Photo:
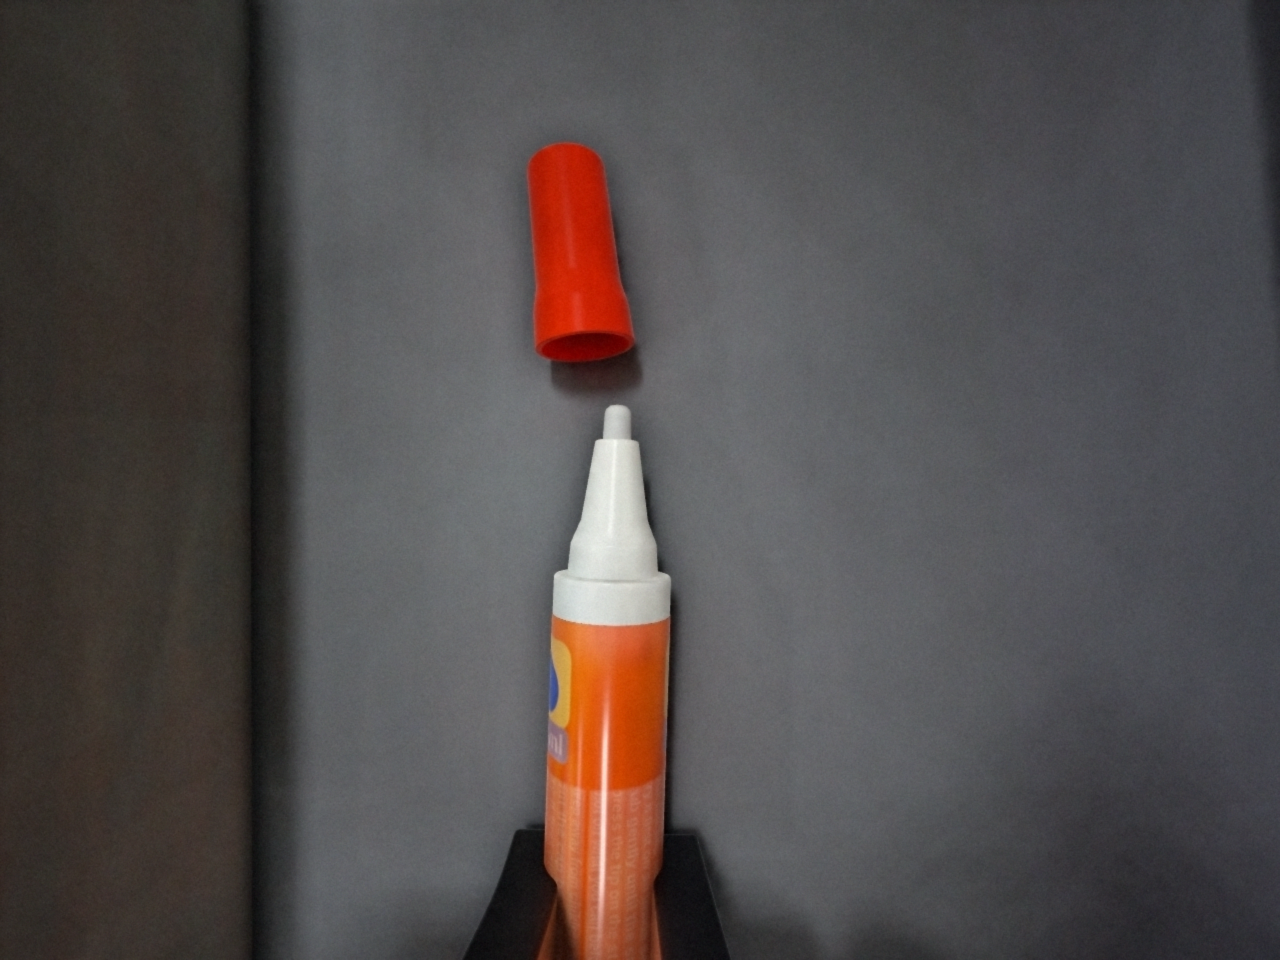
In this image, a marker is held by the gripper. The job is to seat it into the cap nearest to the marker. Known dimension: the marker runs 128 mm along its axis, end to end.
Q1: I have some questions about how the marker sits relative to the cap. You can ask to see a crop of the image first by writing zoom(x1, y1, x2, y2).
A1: zoom(480, 220, 890, 630)
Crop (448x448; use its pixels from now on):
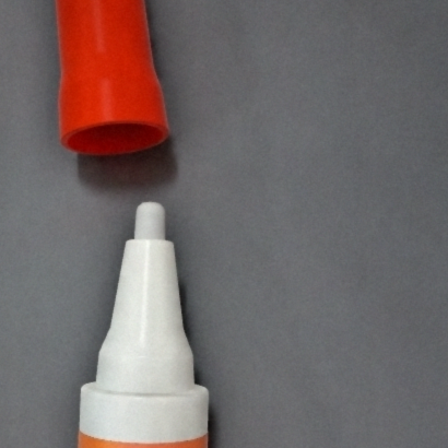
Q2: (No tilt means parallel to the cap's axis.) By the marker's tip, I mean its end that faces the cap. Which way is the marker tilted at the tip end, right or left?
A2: Right
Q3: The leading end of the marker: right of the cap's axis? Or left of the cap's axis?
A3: right
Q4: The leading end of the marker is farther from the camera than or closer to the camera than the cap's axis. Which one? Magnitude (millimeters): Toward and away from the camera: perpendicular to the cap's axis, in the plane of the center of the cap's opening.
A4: closer, 2.6 mm
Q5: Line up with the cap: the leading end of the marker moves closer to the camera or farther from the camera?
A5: farther
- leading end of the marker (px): (151, 202)
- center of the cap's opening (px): (115, 139)
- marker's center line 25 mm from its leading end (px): (144, 399)
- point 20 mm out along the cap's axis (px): (131, 288)
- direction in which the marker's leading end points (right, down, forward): [0.03, -1.00, 0.05]
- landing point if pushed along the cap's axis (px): (142, 130)
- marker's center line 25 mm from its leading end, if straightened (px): (172, 398)
